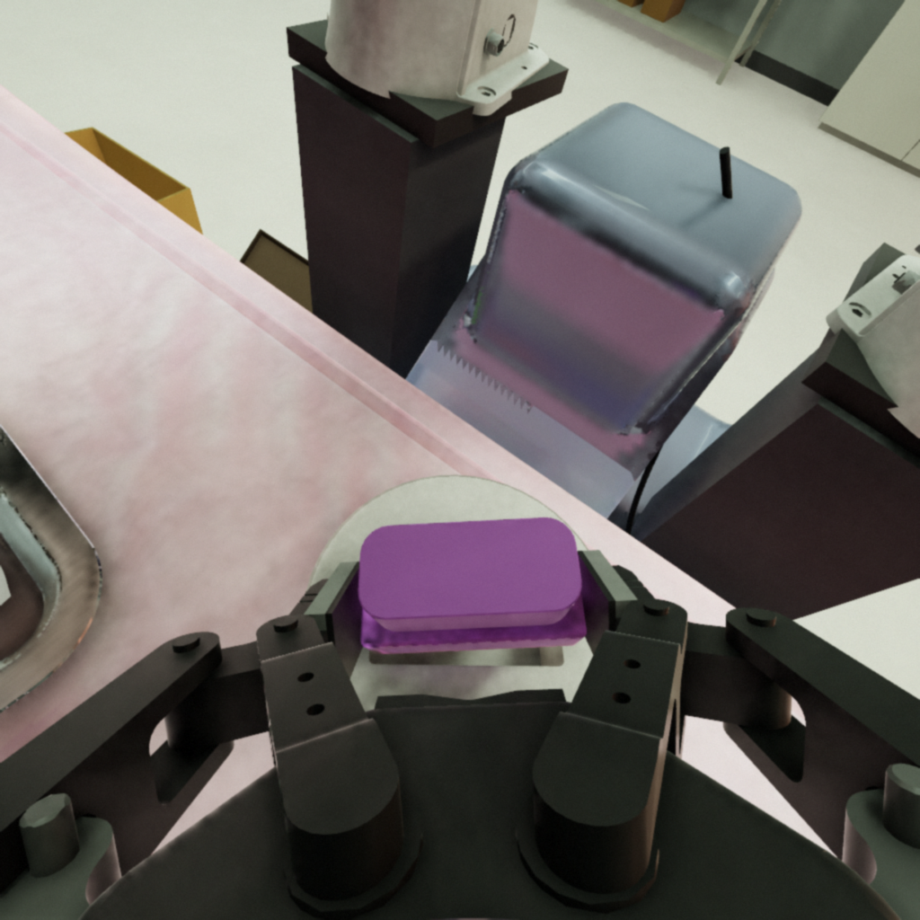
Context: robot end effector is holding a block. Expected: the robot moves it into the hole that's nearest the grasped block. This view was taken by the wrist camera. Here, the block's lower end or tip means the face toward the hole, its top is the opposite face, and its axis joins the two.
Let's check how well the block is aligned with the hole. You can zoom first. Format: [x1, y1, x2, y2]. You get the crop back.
[280, 320, 700, 740]
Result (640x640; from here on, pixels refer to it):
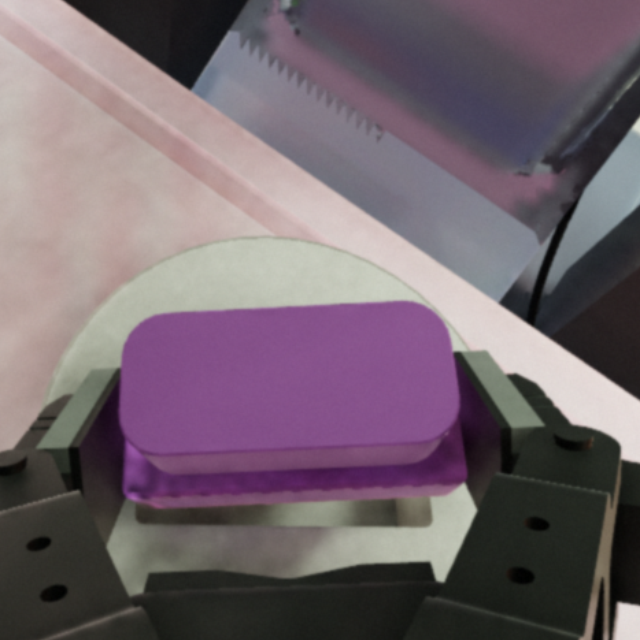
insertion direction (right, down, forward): [-0.18, 0.52, 0.84]
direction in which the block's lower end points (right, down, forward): [0.05, 0.46, 0.89]
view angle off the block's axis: 11.9 degrees
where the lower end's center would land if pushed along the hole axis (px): [282, 438]
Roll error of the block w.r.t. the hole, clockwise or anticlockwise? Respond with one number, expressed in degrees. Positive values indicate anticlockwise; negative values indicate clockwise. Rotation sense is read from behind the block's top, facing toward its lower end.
1.3
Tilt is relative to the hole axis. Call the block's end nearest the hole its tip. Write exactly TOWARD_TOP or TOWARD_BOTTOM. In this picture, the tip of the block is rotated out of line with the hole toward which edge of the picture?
TOWARD_TOP
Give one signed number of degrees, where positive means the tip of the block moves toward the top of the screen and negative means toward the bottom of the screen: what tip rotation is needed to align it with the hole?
-4.3
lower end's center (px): [292, 423]
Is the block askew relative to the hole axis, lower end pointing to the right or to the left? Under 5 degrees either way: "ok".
right
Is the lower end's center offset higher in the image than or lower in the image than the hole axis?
higher
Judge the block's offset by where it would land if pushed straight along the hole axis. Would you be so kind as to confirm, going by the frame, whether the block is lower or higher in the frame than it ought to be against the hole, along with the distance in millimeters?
Higher, 2 mm
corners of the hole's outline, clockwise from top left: [145, 370], [416, 382], [433, 527], [134, 524]
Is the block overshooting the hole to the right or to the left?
left
